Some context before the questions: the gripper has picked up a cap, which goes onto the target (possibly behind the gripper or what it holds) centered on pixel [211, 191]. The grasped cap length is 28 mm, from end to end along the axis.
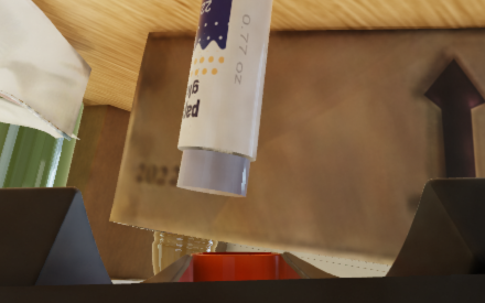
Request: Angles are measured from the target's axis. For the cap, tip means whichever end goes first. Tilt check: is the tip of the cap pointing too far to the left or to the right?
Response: left
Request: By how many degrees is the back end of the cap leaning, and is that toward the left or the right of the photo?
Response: 8°, toward the right.
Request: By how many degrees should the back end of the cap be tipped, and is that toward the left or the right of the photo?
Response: 8°, toward the left.
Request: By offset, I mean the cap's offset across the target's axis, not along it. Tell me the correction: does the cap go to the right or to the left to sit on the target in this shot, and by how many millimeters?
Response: To the left, 10 millimeters
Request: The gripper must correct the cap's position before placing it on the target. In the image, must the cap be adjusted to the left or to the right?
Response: To the left
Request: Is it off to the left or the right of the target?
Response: right
